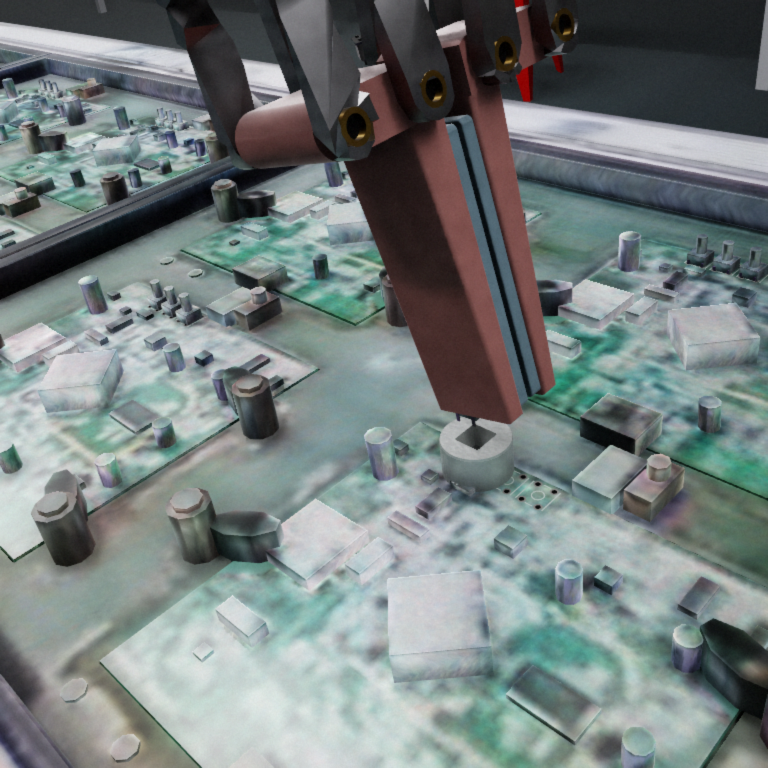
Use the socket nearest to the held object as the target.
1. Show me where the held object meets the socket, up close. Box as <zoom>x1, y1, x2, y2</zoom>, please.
<zoom>420, 370, 520, 470</zoom>
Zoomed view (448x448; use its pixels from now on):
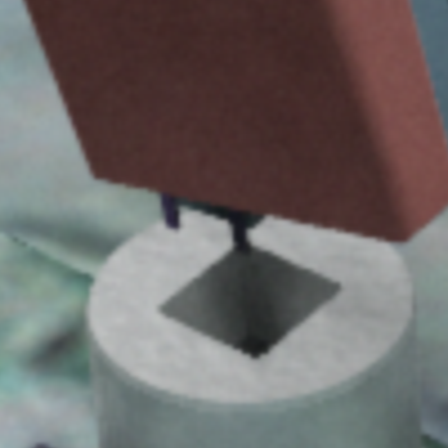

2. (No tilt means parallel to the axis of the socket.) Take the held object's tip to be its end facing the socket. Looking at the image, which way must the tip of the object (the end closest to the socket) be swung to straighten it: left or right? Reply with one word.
left

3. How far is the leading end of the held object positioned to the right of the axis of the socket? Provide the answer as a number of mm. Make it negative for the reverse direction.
0.1

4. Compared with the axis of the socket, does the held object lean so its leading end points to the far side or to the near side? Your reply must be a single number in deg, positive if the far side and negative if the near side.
-1.7
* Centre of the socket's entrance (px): (249, 298)
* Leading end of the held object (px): (245, 207)
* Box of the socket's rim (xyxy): [153, 240, 346, 359]
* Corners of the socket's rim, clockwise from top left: (153, 310), (242, 240), (346, 286), (257, 359)
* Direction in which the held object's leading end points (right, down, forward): [0.20, 0.83, 0.52]
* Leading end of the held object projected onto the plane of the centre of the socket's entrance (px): (252, 298)
